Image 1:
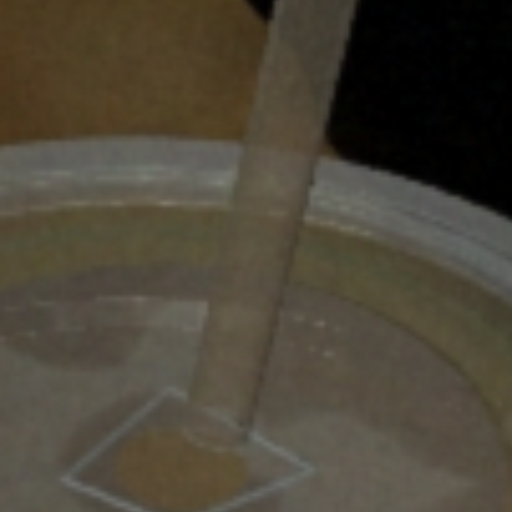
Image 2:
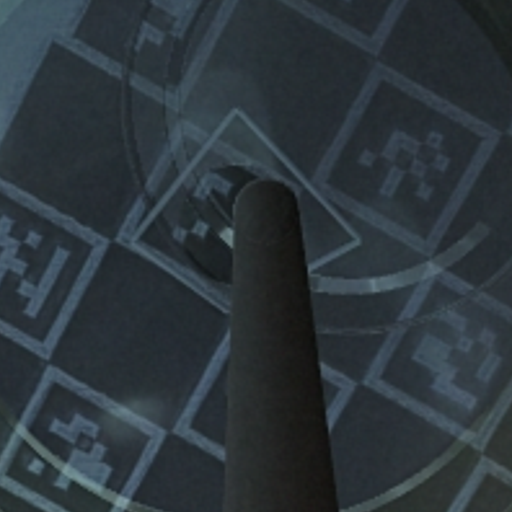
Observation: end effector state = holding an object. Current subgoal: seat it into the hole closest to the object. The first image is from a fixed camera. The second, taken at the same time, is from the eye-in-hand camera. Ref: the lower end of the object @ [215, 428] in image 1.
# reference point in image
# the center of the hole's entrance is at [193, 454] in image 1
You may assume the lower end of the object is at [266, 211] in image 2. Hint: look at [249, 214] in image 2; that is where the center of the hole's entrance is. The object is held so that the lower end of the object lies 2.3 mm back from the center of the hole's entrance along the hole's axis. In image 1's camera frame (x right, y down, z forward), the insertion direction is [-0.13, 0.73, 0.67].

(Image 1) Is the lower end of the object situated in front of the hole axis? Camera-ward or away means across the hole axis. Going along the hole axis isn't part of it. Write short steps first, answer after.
Leading end at [215, 428], hole at [193, 454]
Gap along the axis ≈ 2.3 mm
Pushed straight in, it lands at [214, 448]
Its miss has a component of 6.4 px away from the viewer
Scale that way ≈ 7.53 px/mm
Offset = 6.4 / 7.53 = 0.8 mm
=> no

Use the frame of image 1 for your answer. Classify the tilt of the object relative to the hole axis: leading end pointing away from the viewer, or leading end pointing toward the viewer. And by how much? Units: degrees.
toward, 1°

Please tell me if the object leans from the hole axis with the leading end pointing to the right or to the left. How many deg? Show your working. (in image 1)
Leading end at [215, 428]
30 mm back along its center line: [283, 139]
If it were straight, that would be at [225, 134]
The difference has a component of 58.4 px to the right
At about 13.05 px/mm, that's 58.4 / 13.05 = 4.5 mm
Its back end leans asin(4.5 / 30) = 9° that way, so its leading end points to the left
=> left, 9°
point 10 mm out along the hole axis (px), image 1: [195, 363]
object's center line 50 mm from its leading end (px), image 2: [271, 314]
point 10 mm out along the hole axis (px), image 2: [232, 231]
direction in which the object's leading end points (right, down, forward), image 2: [0.00, -0.31, 0.95]
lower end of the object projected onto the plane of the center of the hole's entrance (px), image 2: [270, 207]
